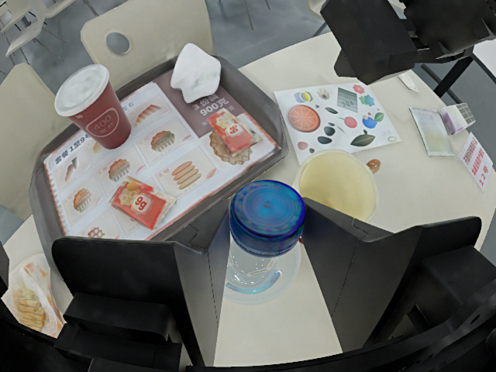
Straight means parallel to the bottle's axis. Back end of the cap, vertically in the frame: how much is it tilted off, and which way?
23°, up

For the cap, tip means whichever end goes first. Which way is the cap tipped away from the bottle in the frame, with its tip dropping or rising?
dropping

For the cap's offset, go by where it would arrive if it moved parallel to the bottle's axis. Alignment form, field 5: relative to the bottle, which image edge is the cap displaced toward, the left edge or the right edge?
Right edge

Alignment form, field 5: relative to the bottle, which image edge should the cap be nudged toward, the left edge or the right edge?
Left edge

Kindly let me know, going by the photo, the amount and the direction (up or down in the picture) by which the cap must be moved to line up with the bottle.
Down, 9 mm

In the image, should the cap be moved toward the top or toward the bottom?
Bottom
